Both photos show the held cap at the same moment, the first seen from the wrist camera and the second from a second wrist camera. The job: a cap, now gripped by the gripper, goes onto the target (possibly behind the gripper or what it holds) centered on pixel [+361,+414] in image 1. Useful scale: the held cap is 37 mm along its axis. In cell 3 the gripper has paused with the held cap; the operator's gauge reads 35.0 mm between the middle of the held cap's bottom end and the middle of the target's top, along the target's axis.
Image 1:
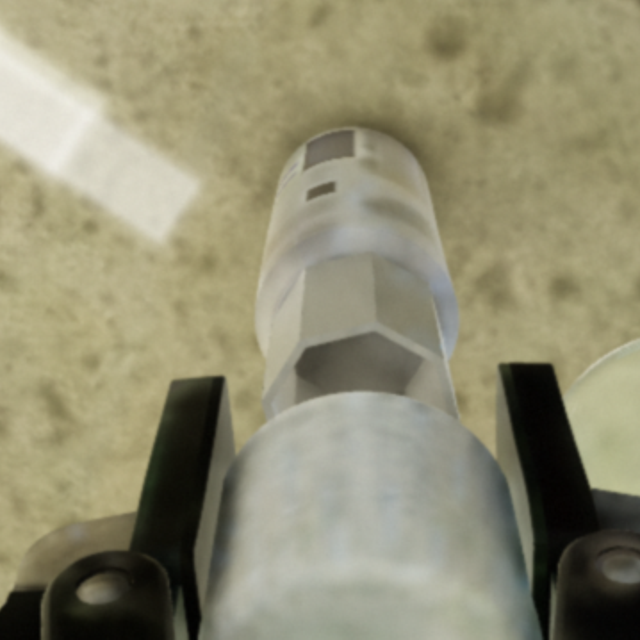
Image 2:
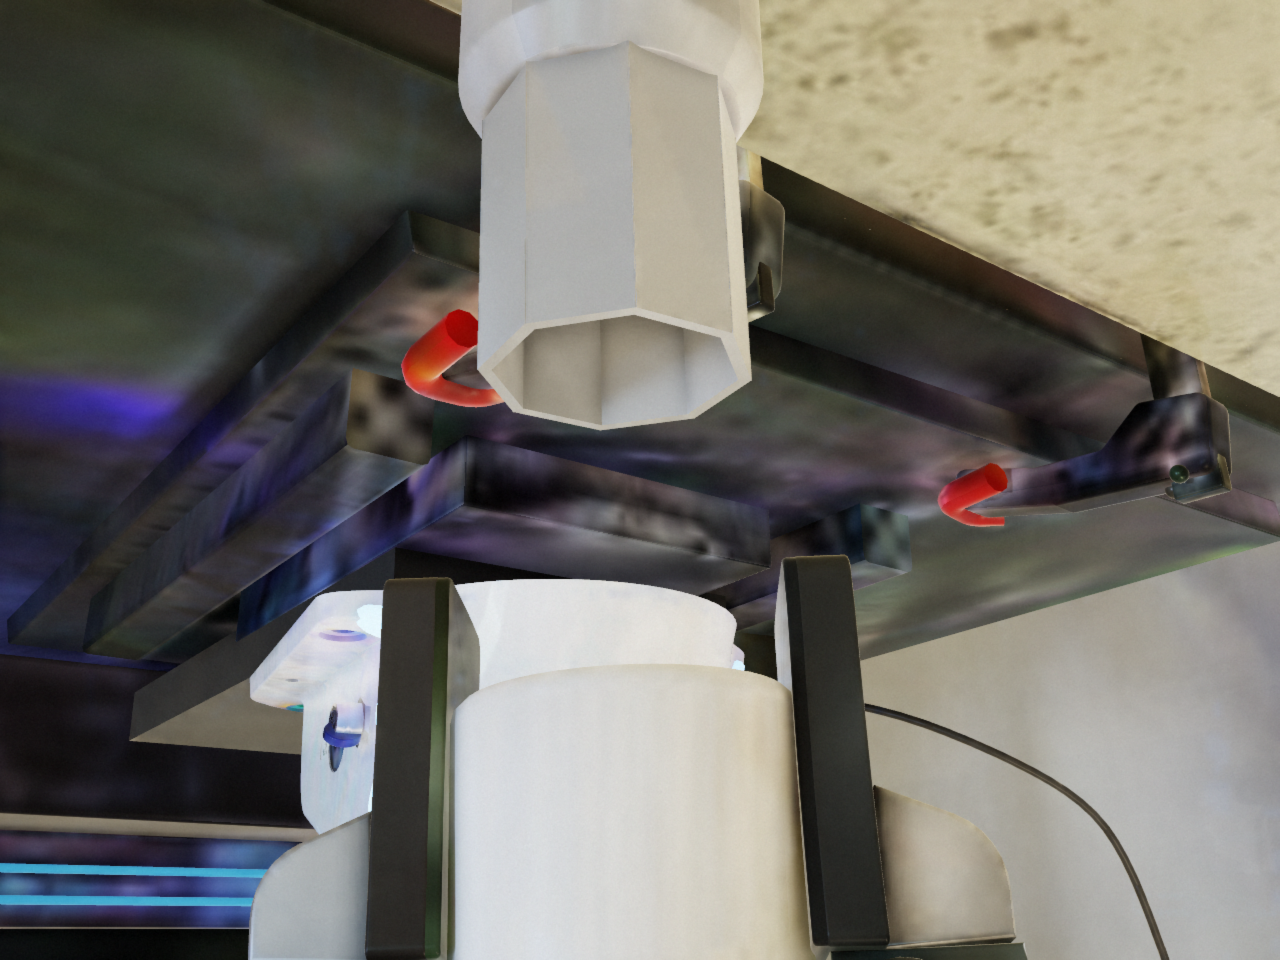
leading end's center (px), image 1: (365, 512)
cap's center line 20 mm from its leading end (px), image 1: (365, 613)
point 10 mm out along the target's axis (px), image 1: (362, 445)
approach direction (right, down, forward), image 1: [0.00, -0.32, 0.95]
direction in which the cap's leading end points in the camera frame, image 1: [0.02, -0.34, 0.94]
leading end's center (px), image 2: (625, 700)
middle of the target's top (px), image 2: (616, 375)
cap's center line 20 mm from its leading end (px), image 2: (634, 905)
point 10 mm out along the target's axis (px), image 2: (618, 459)
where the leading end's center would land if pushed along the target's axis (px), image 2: (617, 390)
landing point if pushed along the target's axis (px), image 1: (360, 390)
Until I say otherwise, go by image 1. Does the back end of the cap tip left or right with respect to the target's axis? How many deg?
left, 1°
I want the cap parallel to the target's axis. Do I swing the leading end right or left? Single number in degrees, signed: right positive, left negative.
-1
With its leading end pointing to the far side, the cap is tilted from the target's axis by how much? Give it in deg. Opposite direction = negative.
-1
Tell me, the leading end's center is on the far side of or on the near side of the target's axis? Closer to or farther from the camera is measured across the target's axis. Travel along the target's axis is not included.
near side
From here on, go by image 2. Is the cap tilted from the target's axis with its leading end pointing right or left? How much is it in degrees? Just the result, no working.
left, 1°
